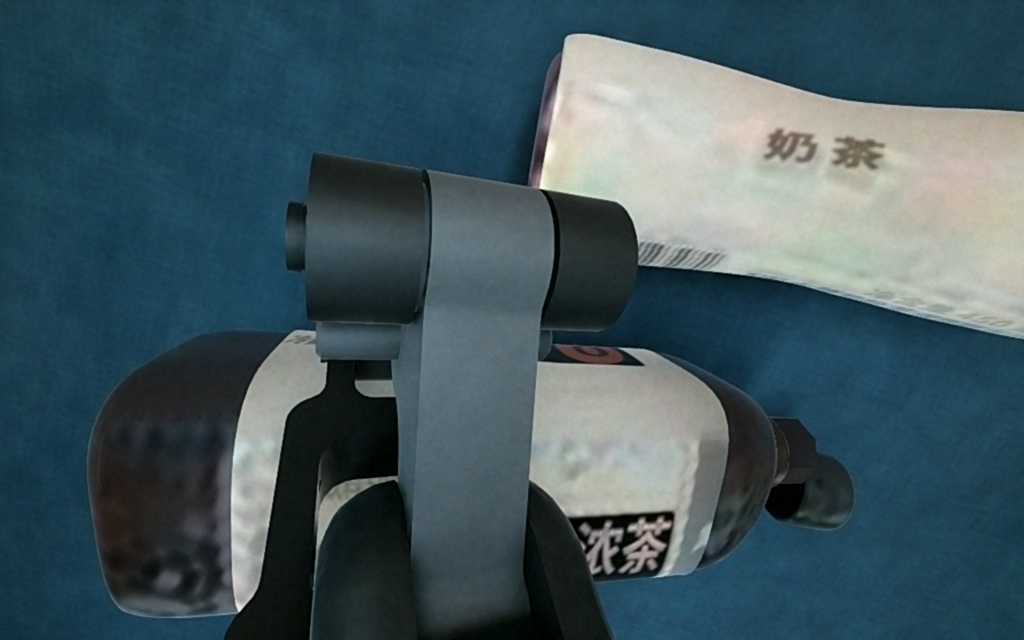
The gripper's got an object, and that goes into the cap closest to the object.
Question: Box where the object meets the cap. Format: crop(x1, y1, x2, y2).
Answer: crop(550, 290, 900, 640)
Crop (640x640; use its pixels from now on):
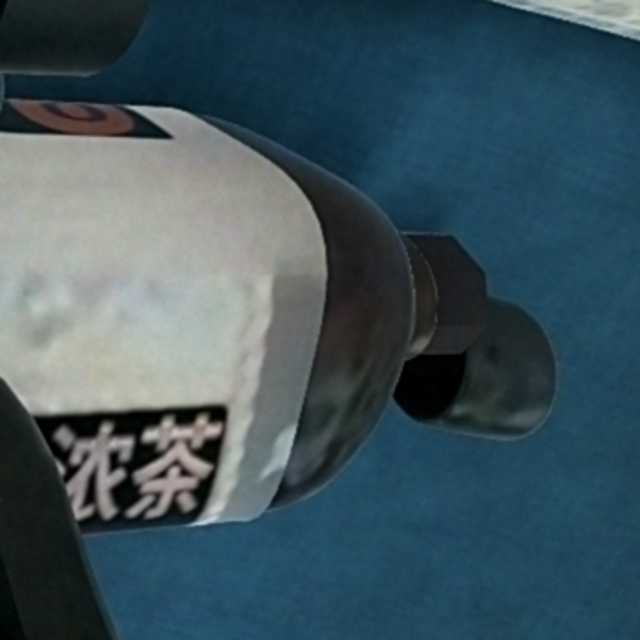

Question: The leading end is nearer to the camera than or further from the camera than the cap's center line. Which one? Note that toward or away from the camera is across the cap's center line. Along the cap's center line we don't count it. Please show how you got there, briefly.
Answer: Leading end at [436, 290], cap at [421, 350]
Gap along the axis ≈ 4.6 mm
Pushed straight in, it lands at [459, 295]
Its miss has a component of 33.6 px nearer to the camera
Scale that way ≈ 3.52 px/mm
Offset = 33.6 / 3.52 = 9.5 mm
So: Nearer

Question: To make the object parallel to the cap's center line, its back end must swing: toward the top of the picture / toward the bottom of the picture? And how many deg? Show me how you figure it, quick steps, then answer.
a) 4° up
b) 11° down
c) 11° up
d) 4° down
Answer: Leading end at [436, 290]
50 mm back along its center line: [206, 292]
If it were straight, that would be at [183, 235]
The difference has a component of 50.9 px toward the bottom of the picture
At about 5.51 px/mm, that's 50.9 / 5.51 = 9.2 mm
Its back end leans asin(9.2 / 50) = 11° that way, so its leading end points toward the top of the picture
So: c

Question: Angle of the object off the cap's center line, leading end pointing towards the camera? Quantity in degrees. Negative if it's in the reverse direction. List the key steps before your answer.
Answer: If it were straight, the object would be seen about 55° from end-on
It's seen about 44° from end-on
Its back end leans 55 - 44 = 11° nearer to the camera, so its leading end points further from the camera
So: -11
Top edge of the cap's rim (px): [427, 288]
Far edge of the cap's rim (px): [384, 340]
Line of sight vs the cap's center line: 56°
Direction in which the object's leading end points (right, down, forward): [0.97, 0.06, 0.24]
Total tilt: 16°
